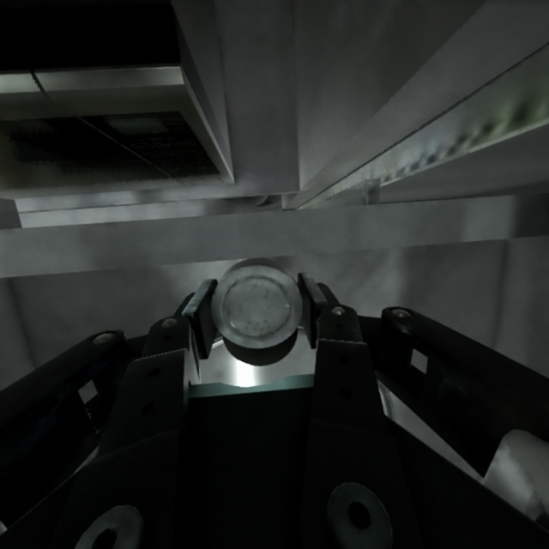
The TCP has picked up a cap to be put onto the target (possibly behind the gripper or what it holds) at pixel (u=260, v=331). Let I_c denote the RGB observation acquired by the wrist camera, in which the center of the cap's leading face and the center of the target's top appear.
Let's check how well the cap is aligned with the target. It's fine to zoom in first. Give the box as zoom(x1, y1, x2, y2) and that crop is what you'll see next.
zoom(120, 160, 370, 410)
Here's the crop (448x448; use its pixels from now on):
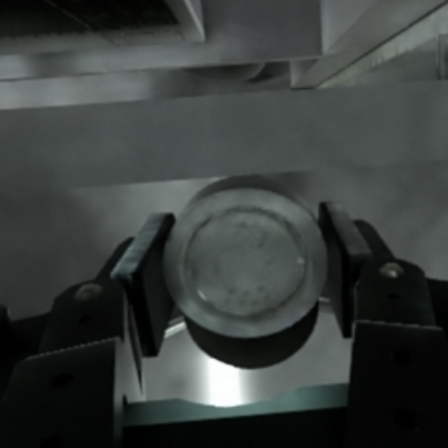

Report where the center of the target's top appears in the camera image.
[251, 307]

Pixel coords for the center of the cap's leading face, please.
[247, 246]

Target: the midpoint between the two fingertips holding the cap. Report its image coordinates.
[248, 234]

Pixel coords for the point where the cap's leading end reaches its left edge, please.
[173, 246]

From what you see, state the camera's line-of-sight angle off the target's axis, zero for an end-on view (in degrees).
25°

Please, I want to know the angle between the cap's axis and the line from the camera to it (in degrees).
25°

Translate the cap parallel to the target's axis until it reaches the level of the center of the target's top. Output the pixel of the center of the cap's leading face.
[247, 241]

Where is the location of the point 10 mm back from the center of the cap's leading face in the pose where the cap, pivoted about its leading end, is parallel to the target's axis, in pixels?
[247, 257]

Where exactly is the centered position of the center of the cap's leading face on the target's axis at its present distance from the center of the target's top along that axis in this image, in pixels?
[251, 315]

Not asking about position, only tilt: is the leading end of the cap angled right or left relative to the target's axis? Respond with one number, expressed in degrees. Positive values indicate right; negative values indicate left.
1

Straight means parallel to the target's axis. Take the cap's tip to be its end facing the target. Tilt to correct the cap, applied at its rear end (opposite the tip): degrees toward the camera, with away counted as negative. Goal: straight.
8°

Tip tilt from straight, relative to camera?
8° toward the camera.

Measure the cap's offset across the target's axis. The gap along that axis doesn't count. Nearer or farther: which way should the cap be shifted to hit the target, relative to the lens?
Farther

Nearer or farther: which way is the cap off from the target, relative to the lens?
Nearer

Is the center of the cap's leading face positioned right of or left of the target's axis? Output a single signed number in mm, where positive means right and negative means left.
-1

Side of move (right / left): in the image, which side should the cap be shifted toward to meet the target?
Right
